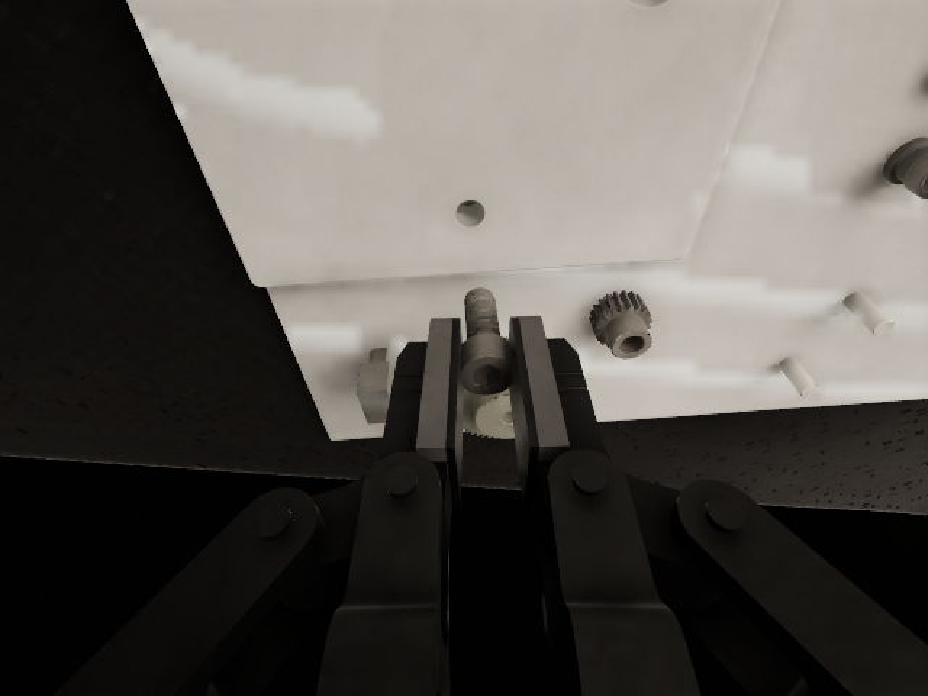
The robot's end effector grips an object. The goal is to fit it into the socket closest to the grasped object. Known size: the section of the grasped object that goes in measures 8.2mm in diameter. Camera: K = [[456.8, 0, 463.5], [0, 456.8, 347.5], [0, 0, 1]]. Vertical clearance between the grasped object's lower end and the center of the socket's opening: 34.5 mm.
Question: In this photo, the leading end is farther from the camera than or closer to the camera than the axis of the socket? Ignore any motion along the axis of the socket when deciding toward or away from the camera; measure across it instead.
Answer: farther
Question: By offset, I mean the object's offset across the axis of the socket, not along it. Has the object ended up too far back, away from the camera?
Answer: Yes
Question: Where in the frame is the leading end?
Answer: (479, 300)
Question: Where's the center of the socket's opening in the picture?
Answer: (470, 214)
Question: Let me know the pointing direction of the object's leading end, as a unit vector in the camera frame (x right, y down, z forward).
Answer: [-0.04, -0.69, 0.73]
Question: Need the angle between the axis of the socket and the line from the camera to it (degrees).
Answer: 28
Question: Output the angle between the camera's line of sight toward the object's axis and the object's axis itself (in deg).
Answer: 38
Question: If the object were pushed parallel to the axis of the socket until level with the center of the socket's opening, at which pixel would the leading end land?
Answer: (470, 233)
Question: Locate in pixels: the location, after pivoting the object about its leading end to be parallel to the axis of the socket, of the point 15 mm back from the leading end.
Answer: (484, 338)
